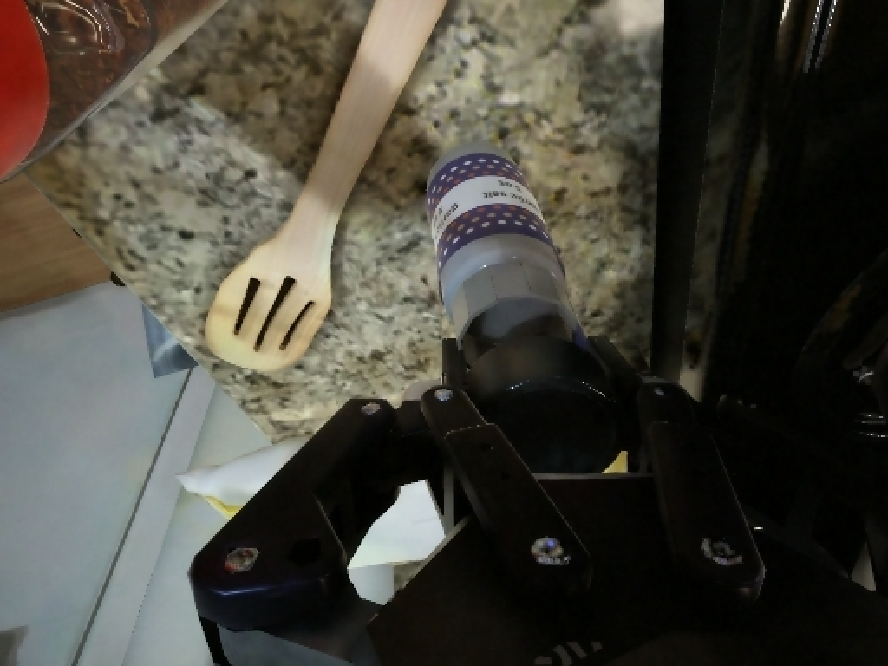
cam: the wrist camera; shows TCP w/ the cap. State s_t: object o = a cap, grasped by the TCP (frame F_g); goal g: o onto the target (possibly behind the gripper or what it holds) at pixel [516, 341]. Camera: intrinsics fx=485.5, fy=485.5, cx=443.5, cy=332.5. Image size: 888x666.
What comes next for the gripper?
Swing the cap's tail end 11 degrees farther from the camera, pivoting on its leading end. Shift the cap 10.0 mm closer to the camera. Then guide it straight on.
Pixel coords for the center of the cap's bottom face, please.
(532, 393)
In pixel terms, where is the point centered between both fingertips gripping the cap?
(521, 360)
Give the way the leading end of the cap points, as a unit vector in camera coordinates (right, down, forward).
[-0.02, -0.53, 0.85]
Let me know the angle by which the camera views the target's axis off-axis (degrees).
46 degrees
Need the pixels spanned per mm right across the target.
3.1
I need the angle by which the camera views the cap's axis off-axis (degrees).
41 degrees
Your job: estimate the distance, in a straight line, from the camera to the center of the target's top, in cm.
15.8 cm
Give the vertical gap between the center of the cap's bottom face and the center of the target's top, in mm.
13.8 mm
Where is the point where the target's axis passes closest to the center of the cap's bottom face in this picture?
(526, 373)
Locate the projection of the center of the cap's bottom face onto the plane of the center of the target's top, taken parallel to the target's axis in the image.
(523, 361)
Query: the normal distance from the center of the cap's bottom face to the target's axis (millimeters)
10.0 mm
